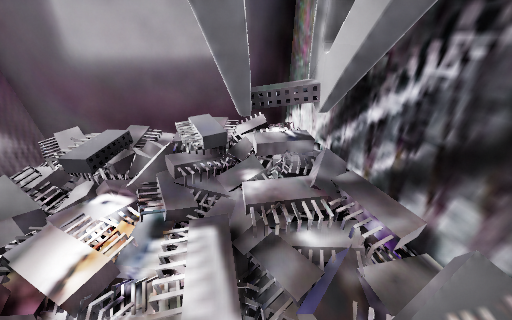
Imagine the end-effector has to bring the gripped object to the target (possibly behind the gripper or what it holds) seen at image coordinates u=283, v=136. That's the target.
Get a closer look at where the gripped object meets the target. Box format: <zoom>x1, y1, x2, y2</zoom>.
<zoom>220, 60, 320, 160</zoom>
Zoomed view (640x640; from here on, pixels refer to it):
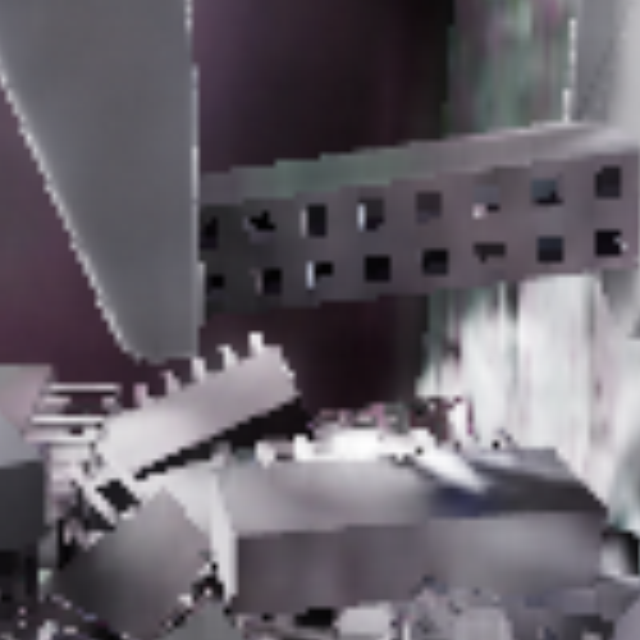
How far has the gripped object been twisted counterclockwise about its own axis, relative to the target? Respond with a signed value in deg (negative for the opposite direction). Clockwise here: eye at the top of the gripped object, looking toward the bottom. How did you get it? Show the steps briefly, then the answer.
Across its bottom, its midline runs from [214, 278] to [625, 229]
Matched to the target, that would run from [213, 294] to [608, 215]
So it's rolled about 18° clockwise
=> -18
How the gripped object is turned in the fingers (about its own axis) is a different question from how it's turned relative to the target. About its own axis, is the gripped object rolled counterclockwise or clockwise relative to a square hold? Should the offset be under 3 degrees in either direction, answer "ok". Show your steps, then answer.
Across its bottom, its midline runs from [214, 278] to [625, 229]
Square in the fingers, that would run from [211, 289] to [615, 219]
So it's rolled about 12° clockwise
=> Clockwise
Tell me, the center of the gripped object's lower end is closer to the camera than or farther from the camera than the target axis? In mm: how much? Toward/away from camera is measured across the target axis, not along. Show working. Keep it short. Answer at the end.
Bottom at [412, 254], target at [403, 487]
Gap along the axis ≈ 12.9 mm
Pushed straight on, it lands at [394, 486]
Its miss has a component of 0.2 px farther from the camera
Scale that way ≈ 7.72 px/mm
Offset = 0.2 / 7.72 = 0.0 mm
=> 0.0 mm
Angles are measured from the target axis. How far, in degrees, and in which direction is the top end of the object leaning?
9° to the left
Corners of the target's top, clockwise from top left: [209, 467], [552, 444], [611, 508], [232, 536]
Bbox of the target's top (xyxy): [209, 444, 611, 536]
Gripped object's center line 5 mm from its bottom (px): [403, 150]
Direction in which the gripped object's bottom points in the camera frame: [0.16, 0.85, 0.50]
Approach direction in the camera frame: [0.00, 0.84, 0.54]
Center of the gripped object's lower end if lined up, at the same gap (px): [422, 255]
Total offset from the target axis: 0.5 mm
